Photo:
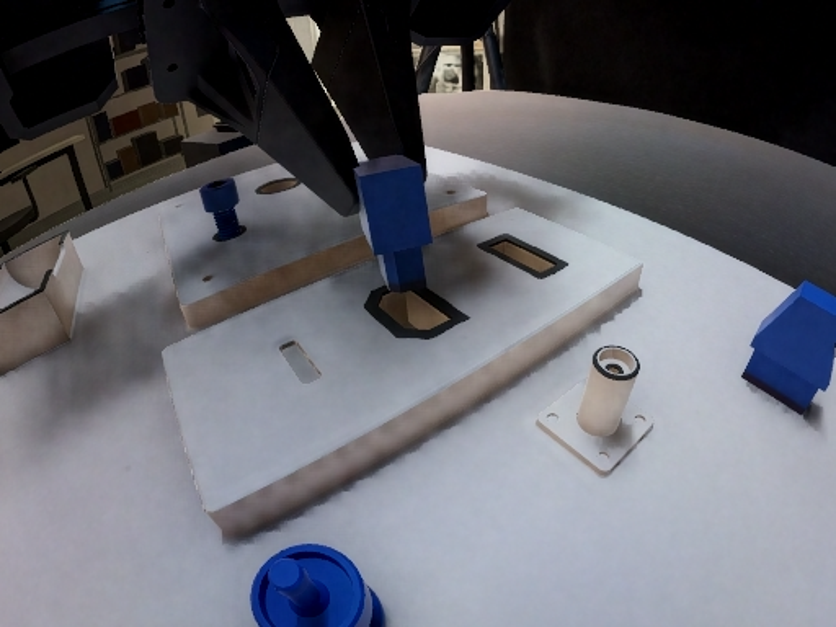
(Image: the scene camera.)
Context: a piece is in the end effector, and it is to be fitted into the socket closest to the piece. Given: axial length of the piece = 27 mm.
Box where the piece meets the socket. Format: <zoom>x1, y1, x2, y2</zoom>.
<zoom>310, 90, 540, 320</zoom>
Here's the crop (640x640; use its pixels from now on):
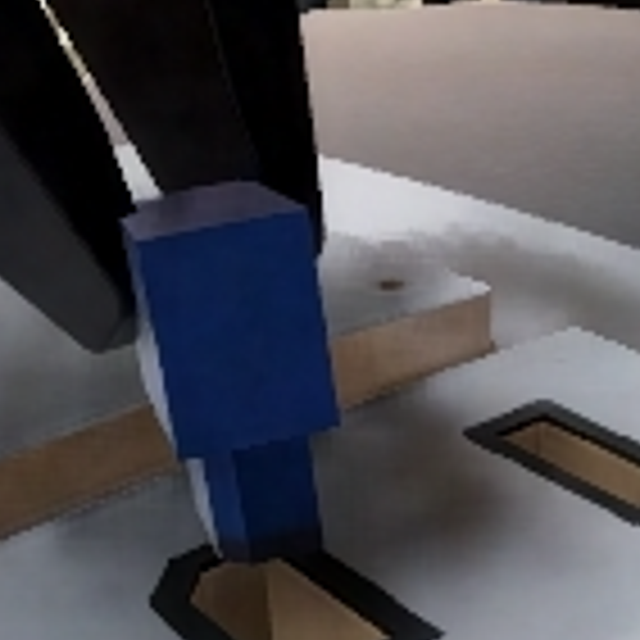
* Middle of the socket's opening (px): (275, 605)
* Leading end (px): (253, 520)
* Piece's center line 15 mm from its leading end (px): (224, 349)
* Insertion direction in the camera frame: [0.07, 0.81, 0.59]
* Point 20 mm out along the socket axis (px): (253, 375)
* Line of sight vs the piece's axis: 66.3 degrees
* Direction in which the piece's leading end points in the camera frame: [0.14, 0.86, 0.48]
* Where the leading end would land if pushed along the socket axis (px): (257, 555)
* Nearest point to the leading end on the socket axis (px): (271, 568)
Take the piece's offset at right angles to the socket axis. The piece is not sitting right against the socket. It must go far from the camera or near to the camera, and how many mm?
Near to the camera, by 7.6 mm.
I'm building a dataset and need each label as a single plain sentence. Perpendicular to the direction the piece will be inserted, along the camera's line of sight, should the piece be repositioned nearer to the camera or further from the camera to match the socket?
It should be repositioned nearer to the camera.
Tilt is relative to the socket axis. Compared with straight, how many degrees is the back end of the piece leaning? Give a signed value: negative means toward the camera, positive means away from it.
+7.0°
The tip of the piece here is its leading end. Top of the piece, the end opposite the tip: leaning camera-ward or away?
Away
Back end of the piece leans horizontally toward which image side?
Left
